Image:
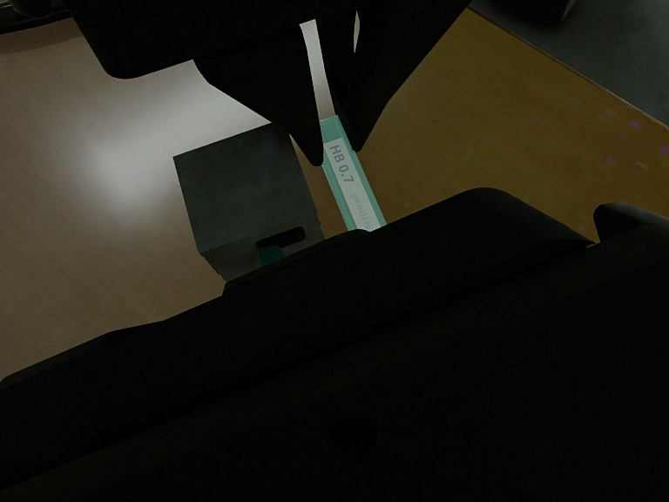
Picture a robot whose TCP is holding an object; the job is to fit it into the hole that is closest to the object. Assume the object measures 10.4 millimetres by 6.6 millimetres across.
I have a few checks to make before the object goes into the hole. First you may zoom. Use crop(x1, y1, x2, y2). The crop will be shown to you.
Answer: crop(190, 180, 330, 320)
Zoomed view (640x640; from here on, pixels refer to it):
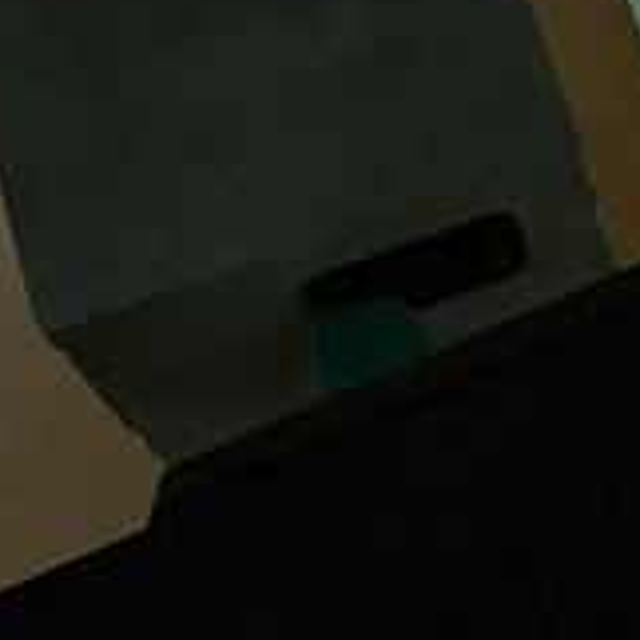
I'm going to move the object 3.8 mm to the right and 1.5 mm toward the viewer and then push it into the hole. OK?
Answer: No. Twist the object 15° anticlockwise, as seen from its back end. Then make that move, and push it straight in.
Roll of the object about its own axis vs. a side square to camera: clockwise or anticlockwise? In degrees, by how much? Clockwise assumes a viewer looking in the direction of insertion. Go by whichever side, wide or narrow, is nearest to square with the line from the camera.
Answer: clockwise, 10°
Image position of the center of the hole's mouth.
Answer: [415, 277]
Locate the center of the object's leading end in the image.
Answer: [356, 312]
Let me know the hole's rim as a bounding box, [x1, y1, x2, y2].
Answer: [286, 206, 535, 344]
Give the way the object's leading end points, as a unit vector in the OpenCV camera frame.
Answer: [-0.32, -0.87, 0.38]
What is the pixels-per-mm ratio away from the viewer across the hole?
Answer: 7.3
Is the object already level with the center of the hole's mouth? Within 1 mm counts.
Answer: yes
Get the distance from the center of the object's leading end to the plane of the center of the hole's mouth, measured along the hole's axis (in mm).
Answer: 0.3 mm
